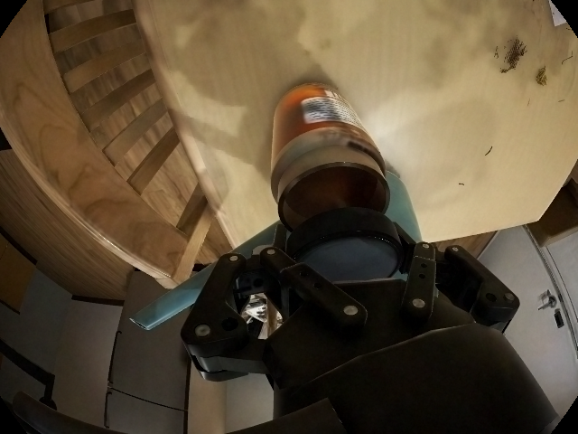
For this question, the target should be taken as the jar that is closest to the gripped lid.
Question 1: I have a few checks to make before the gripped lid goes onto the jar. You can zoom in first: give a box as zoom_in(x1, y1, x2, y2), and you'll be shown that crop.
zoom_in(230, 80, 470, 320)
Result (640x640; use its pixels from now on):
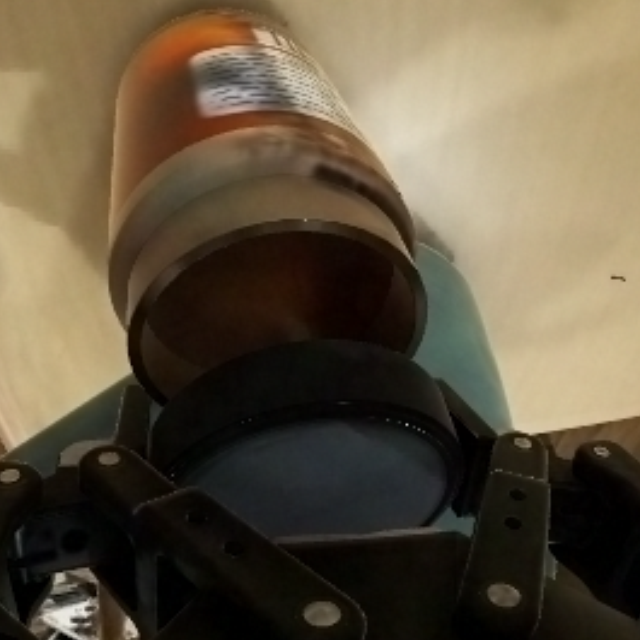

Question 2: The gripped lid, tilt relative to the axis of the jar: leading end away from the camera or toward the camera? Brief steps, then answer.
If it were straight, the gripped lid would be seen about 58° from end-on
It's seen about 54° from end-on
Its tail end leans 58 - 54 = 4° toward the camera, so its leading end points away from the camera
So: away

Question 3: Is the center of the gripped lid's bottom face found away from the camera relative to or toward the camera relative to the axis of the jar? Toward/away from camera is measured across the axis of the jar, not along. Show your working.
Leading end at [299, 450], jar at [281, 345]
Gap along the axis ≈ 8.3 mm
Pushed straight on, it lands at [294, 423]
Its miss has a component of 78.9 px away from the camera
Scale that way ≈ 2.64 px/mm
Offset = 78.9 / 2.64 = 29.9 mm
So: away

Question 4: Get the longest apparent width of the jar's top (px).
307 px

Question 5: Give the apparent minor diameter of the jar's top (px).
210 px

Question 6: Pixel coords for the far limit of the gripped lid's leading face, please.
[313, 523]

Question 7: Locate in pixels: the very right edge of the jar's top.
[429, 312]

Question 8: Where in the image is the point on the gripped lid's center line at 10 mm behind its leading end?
[305, 484]

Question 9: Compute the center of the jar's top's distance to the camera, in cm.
13.5 cm

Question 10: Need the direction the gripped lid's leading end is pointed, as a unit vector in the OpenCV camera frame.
[0.00, -0.70, 0.71]
